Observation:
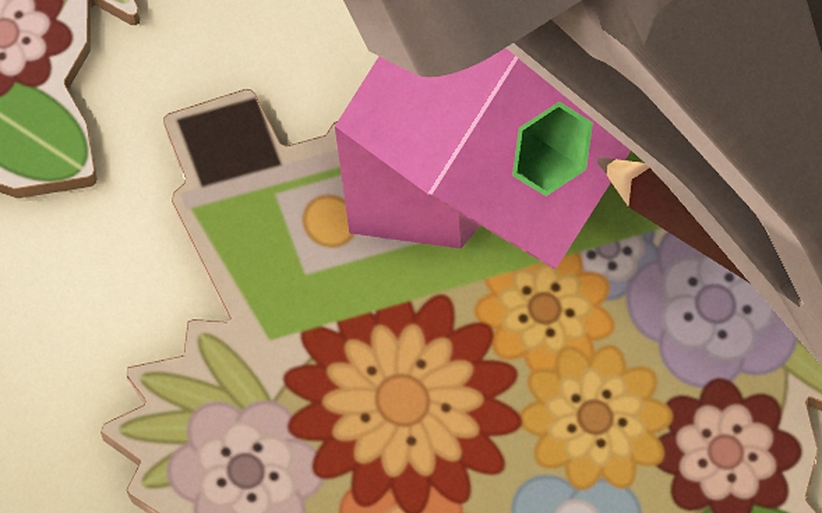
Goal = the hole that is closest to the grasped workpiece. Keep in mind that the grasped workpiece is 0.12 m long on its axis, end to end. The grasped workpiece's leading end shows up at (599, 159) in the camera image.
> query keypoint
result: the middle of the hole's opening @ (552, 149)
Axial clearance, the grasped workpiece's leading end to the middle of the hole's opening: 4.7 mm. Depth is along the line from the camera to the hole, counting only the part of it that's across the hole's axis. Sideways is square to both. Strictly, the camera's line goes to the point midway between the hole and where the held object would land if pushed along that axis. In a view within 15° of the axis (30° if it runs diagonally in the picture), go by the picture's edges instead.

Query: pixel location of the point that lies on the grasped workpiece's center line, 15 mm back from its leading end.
(653, 193)
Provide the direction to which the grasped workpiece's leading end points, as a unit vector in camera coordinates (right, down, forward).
[-0.46, -0.31, 0.83]
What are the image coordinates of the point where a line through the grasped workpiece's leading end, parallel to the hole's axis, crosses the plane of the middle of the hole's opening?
(582, 148)
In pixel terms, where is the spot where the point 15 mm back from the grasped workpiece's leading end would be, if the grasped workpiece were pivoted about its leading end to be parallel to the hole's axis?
(654, 195)
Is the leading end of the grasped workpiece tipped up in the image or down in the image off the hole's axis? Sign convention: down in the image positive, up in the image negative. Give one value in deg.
1
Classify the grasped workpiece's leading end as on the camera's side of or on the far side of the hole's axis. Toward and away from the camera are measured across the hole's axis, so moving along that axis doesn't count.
Far side
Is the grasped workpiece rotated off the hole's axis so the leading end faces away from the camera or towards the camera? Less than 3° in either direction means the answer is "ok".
ok
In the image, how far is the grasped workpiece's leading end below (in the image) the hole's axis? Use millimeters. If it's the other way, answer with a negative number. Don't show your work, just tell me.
-2.2
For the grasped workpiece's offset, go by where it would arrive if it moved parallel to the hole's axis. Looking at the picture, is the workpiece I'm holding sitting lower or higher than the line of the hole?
higher
